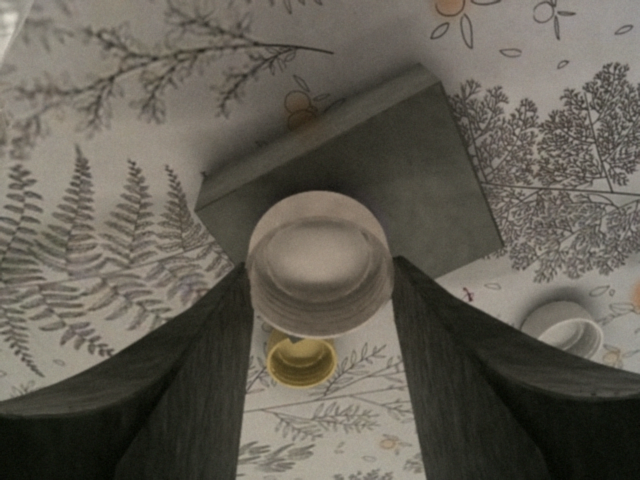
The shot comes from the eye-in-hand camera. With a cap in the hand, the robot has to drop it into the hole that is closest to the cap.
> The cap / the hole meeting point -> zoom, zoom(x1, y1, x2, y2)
zoom(180, 90, 460, 370)
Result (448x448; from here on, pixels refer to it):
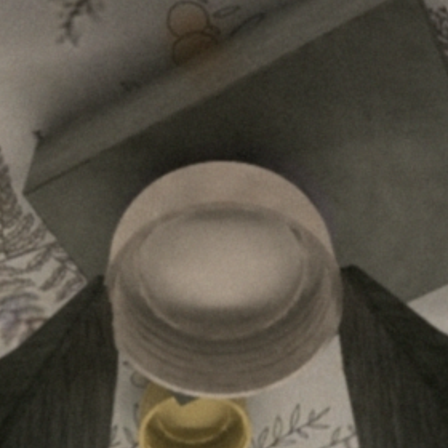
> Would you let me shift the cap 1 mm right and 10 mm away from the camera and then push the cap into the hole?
No. Tilt the cap's back end 3.2° right, pivoting on its leading end. Then make that move, and push it straight in.
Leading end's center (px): (221, 255)
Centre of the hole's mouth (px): (226, 244)
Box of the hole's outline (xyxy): [129, 155, 321, 322]
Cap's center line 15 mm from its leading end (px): (223, 302)
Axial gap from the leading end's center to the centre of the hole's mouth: 21 mm
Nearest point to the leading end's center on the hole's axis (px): (235, 299)
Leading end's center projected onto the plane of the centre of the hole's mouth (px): (213, 202)
